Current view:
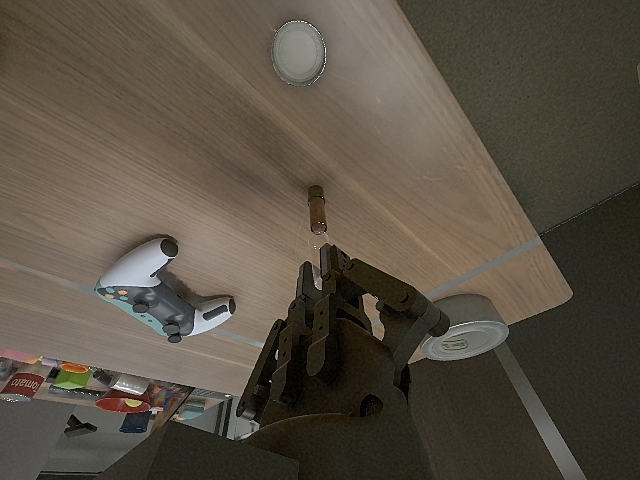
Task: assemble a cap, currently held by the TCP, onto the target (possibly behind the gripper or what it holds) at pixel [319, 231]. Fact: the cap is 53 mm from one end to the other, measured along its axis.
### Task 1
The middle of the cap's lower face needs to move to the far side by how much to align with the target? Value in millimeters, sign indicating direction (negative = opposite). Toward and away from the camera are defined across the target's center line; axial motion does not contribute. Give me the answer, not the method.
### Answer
-5.9
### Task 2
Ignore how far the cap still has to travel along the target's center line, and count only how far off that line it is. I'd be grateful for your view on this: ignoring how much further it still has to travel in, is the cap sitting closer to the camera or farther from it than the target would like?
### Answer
farther
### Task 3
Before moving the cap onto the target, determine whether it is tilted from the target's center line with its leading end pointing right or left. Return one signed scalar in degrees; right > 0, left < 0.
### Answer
-3.7
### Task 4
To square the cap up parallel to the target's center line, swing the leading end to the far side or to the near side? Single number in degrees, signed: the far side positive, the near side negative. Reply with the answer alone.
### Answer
-5.0
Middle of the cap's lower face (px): [318, 239]
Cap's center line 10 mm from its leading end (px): [319, 246]
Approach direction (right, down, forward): [-0.06, -0.68, 0.73]
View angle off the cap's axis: 38.3°
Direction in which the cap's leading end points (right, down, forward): [-0.12, -0.61, 0.78]
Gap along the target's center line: 3.8 mm
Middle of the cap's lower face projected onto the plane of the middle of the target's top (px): [317, 236]
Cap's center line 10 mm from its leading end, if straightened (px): [318, 247]
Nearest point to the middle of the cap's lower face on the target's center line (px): [319, 233]
